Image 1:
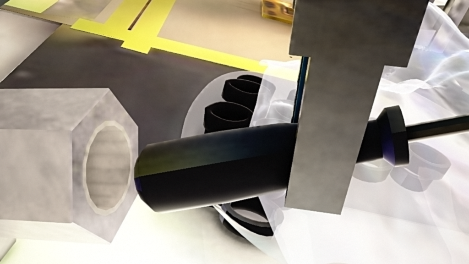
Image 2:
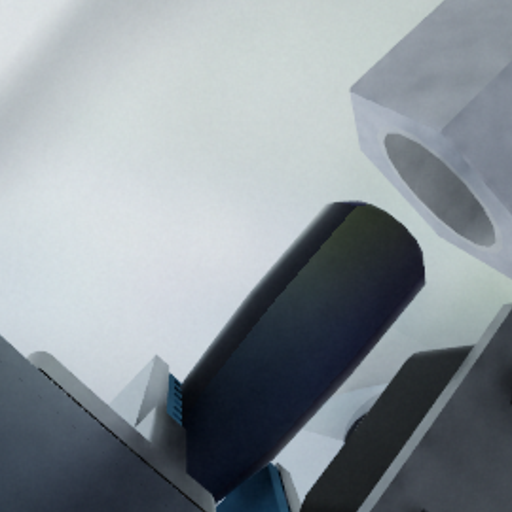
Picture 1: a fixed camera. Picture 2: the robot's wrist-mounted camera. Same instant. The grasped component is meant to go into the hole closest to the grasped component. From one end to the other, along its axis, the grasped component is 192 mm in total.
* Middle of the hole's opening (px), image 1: (110, 167)
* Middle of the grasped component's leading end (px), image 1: (148, 179)
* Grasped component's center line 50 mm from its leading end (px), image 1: (278, 155)
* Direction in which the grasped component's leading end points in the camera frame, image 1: [-0.94, 0.19, 0.29]
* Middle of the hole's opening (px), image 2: (439, 191)
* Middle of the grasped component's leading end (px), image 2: (386, 235)
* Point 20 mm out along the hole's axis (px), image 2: (375, 257)
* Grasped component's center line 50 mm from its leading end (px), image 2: (239, 413)
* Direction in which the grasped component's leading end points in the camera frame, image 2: [0.59, -0.73, 0.34]
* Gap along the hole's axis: 14 mm
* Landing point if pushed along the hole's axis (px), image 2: (430, 190)
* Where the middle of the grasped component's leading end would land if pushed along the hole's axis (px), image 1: (113, 177)
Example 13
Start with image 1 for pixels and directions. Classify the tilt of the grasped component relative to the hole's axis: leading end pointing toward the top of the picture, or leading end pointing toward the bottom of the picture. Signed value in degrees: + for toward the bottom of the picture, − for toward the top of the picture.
11
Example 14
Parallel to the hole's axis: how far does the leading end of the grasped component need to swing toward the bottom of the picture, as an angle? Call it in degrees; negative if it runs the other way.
-11
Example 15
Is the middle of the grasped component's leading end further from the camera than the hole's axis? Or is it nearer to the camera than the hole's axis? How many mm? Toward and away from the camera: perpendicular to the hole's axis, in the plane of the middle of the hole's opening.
Further, 3 mm
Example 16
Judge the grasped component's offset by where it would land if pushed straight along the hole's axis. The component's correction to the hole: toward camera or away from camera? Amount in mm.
Toward camera, 3 mm.
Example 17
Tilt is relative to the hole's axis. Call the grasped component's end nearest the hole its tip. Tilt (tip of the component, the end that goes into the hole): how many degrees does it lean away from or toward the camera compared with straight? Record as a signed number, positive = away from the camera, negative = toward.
7°
